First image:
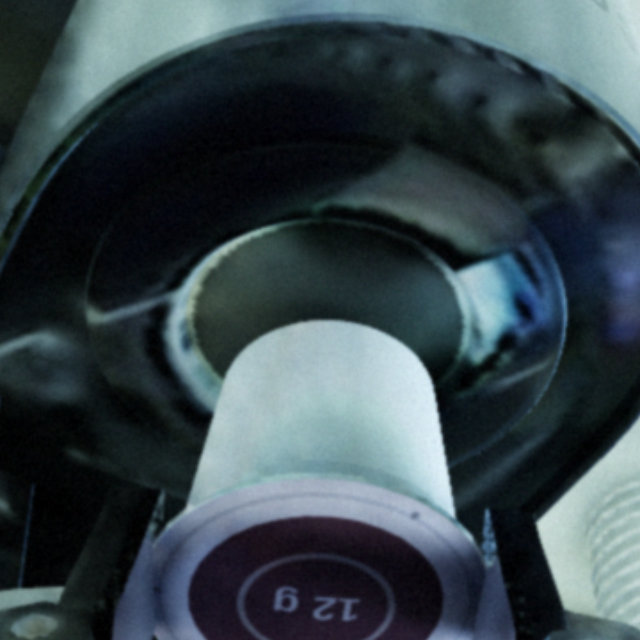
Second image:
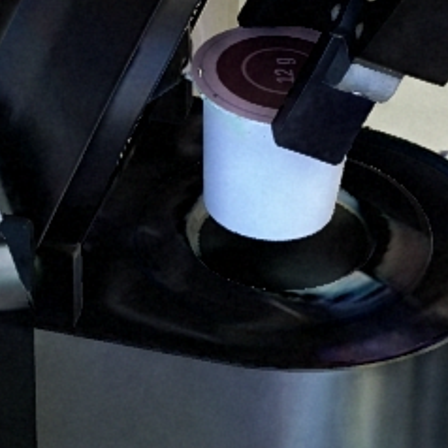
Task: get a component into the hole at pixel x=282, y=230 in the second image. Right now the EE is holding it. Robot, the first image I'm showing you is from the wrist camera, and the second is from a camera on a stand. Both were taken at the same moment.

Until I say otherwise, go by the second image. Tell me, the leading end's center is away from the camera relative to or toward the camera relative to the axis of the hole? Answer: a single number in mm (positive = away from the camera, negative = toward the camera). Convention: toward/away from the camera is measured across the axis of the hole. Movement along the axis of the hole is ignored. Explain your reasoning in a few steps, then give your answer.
The second image: leading end at [268, 204], hole at [282, 230]
The first image: leading end at [328, 400], hole at [327, 341]
Let g be the gap along the axis, d the offset away from the second image's camera, and s the offset to the right in the second image
s ≈ -4.2 mm
In the second image it looks 7.2 mm out along the axis: 0.8 g + 0.59 d = 7.2
In the first image it looks 0.7 mm across the axis (right is positive): -0.98 d + 0.19 s = 0.7
Solving: g = 10.1 mm, d = -1.5 mm
=> -1.5
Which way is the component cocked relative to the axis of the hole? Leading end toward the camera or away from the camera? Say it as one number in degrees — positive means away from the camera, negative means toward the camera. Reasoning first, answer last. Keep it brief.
Leading end at [268, 204]
30 mm back along its center line: [278, 115]
If it were straight, that would be at [270, 116]
The difference has a component of 1.1 px away from the camera
At about 2.07 px/mm, that's 1.1 / 2.07 = 0.5 mm
Its rear end leans asin(0.5 / 30) = 1° that way, so its leading end points toward the camera
=> -1
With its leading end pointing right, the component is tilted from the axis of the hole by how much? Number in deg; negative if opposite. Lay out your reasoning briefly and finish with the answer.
Leading end at [268, 204]
30 mm back along its center line: [278, 115]
If it were straight, that would be at [270, 116]
The difference has a component of 8.1 px right
At about 3.61 px/mm, that's 8.1 / 3.61 = 2.2 mm
Its rear end leans asin(2.2 / 30) = 4° that way, so its leading end points left
=> -4
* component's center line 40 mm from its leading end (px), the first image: [319, 580]
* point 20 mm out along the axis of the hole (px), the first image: [323, 424]
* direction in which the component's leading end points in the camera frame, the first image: [-0.04, -0.61, 0.79]
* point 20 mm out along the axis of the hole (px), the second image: [284, 172]
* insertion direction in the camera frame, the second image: [-0.01, 0.80, 0.60]
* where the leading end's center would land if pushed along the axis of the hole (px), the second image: [267, 233]
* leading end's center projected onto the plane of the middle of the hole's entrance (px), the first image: [330, 359]
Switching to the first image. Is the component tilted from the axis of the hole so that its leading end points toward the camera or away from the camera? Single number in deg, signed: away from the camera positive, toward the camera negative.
+4
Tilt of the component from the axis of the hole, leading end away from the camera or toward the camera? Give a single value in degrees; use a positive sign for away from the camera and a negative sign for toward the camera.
+4
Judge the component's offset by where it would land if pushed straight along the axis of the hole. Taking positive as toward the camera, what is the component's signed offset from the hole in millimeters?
-4.4 mm
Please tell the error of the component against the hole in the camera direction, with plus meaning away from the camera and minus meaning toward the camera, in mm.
+4.4 mm
